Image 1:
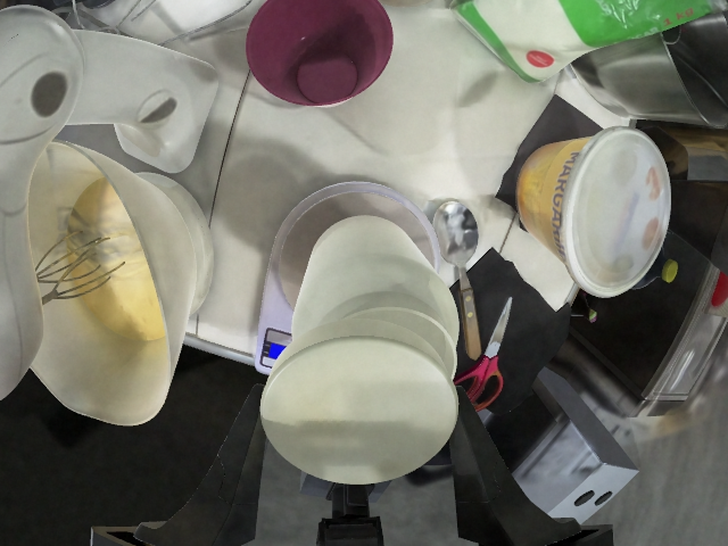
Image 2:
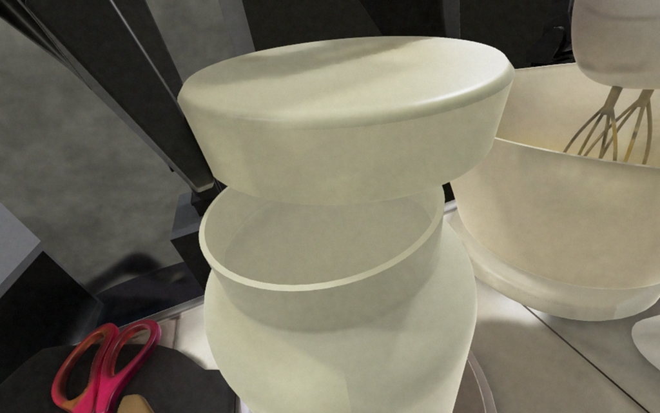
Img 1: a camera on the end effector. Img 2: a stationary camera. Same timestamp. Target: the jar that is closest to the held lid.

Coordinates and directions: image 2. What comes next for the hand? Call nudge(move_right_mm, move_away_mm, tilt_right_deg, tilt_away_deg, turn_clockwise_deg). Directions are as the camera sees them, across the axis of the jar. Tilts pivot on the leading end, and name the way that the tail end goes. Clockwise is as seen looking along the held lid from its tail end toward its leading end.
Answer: nudge(-10.4, -7.1, -4, 4, 0)
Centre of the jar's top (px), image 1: (384, 374)
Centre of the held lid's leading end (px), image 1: (359, 402)
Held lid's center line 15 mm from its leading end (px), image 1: (360, 426)
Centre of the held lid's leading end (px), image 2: (341, 121)
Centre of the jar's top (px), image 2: (317, 192)
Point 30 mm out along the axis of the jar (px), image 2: (295, 89)
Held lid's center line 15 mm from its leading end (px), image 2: (337, 63)
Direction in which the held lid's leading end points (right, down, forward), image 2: [0.08, 0.78, 0.62]
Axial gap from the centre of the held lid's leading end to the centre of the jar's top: 18 mm
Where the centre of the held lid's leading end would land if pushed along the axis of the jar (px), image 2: (348, 176)
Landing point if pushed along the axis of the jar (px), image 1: (357, 376)
